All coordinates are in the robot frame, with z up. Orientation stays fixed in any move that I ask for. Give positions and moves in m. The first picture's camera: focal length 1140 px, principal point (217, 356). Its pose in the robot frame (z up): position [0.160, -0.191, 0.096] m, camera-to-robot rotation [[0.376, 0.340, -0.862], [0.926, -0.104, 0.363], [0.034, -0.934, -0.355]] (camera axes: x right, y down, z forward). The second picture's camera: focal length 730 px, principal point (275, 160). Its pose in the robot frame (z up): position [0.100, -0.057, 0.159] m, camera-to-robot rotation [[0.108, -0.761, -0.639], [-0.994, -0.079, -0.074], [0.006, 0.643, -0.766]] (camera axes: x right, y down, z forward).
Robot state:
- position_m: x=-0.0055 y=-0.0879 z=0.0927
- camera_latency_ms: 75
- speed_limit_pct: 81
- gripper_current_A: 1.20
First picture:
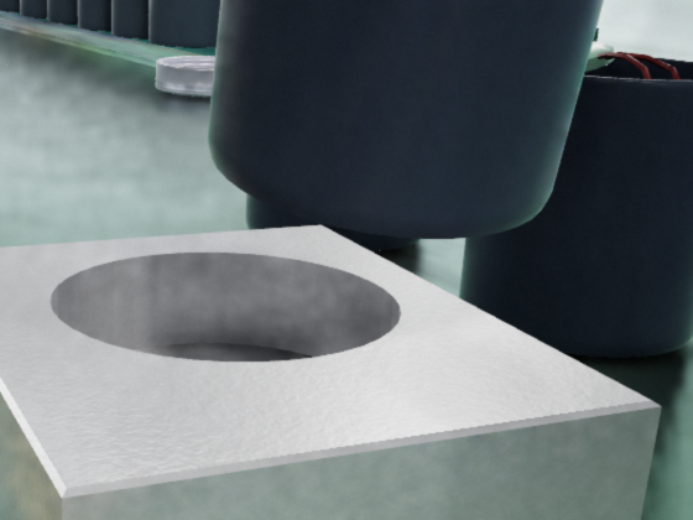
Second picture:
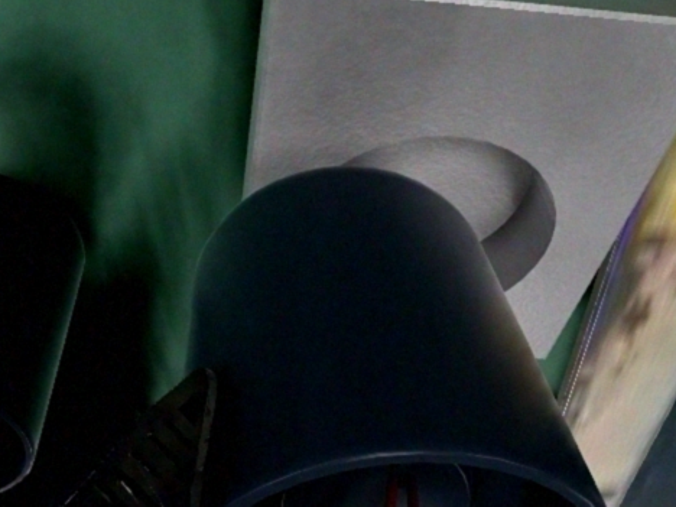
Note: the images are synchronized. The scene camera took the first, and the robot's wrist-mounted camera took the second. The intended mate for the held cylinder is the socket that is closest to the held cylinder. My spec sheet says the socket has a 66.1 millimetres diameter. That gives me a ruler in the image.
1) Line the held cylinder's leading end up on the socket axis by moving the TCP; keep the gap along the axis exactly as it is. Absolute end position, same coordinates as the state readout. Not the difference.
x=-0.0145 y=-0.1130 z=0.0927
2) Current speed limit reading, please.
81%
